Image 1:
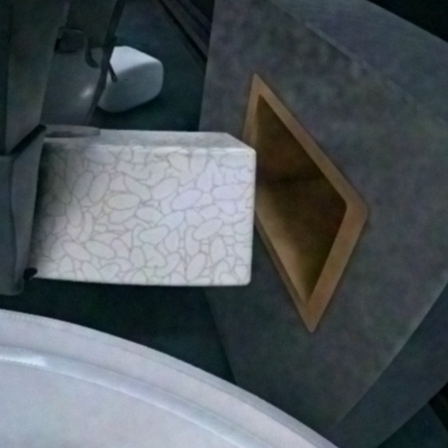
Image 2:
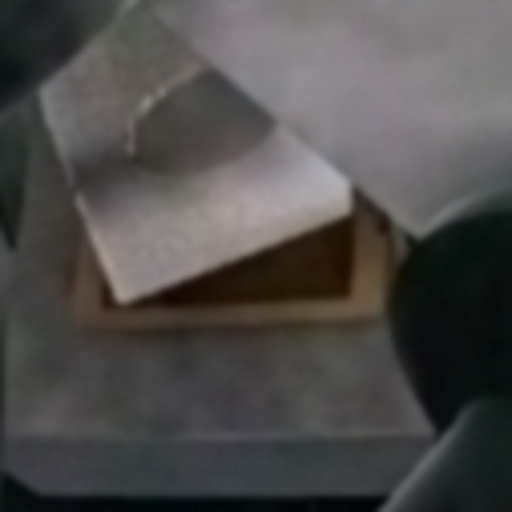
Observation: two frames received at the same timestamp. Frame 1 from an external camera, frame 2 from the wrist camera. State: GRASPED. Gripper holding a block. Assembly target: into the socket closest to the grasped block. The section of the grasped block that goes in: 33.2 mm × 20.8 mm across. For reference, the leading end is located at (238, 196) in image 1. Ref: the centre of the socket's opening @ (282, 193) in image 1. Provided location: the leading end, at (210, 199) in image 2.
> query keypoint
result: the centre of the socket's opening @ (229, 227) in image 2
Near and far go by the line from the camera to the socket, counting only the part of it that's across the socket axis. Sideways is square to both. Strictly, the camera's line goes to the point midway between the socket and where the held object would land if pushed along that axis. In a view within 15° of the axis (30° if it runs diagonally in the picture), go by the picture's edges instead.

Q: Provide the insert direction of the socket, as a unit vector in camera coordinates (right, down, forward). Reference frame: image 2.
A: [0.32, 0.55, 0.77]
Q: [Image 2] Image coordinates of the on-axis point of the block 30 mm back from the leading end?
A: (180, 69)
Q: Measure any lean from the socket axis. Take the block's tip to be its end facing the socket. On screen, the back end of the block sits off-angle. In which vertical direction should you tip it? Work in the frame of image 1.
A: Down
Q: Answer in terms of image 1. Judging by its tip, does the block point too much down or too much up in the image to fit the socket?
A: down
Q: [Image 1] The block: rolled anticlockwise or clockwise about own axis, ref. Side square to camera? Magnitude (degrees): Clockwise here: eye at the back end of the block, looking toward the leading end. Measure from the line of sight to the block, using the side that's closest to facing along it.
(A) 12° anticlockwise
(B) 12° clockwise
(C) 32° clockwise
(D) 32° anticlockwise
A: B
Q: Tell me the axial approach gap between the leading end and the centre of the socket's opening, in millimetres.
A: 8.5 mm
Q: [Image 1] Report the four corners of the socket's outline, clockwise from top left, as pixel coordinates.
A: (259, 92), (348, 205), (305, 307), (241, 184)
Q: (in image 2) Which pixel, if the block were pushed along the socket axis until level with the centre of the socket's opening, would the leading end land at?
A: (230, 227)
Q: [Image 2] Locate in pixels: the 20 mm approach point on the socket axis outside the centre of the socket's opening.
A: (179, 159)
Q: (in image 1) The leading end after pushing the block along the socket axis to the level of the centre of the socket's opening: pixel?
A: (281, 192)
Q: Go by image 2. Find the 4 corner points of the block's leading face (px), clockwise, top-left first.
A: (70, 184), (294, 98), (355, 214), (119, 307)
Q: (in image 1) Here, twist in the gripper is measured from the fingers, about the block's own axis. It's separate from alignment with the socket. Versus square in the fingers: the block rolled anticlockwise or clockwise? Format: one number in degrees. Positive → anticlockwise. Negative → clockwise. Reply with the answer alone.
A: +18
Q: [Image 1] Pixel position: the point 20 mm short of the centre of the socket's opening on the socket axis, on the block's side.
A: (175, 202)
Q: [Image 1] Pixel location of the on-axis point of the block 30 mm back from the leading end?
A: (70, 191)
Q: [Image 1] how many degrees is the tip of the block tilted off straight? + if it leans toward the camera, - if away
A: +11°
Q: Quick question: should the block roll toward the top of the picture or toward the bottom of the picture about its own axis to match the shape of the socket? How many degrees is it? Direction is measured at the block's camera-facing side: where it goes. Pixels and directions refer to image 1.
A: Down, 27°
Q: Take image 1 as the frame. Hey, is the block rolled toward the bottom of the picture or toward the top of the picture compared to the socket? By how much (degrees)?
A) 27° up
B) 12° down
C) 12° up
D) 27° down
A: A
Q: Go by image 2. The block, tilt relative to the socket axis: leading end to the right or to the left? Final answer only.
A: Left
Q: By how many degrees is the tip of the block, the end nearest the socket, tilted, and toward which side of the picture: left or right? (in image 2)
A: 12° to the left
